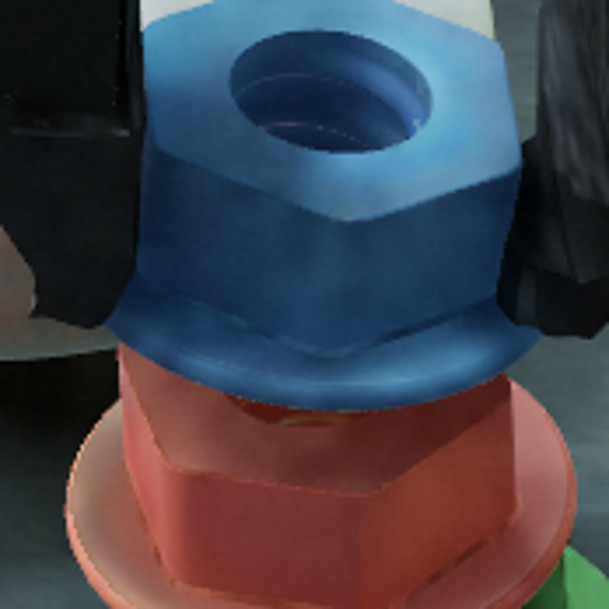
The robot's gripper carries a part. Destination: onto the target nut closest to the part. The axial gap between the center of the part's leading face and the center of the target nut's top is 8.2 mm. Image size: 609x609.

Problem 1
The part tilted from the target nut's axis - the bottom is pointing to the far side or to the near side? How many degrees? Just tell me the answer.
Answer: Near side, 1 degree

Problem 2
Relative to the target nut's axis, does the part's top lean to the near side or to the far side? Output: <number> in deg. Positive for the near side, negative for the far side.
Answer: -1

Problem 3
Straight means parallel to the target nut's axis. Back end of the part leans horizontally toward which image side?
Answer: Right

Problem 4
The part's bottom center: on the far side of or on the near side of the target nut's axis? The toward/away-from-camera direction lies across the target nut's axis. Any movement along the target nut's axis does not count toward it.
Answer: Far side

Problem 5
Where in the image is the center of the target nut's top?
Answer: (314, 362)

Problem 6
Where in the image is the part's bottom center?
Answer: (305, 251)

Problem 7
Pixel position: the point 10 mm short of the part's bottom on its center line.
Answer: (325, 130)

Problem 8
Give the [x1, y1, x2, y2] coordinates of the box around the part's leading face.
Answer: [46, 92, 565, 420]

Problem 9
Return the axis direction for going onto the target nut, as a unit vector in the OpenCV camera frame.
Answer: [0.09, 0.77, 0.63]

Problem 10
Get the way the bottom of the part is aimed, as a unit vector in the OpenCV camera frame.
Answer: [-0.08, 0.78, 0.62]

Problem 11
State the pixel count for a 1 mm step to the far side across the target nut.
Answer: 9.7

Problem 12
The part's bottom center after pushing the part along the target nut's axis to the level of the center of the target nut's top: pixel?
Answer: (310, 346)
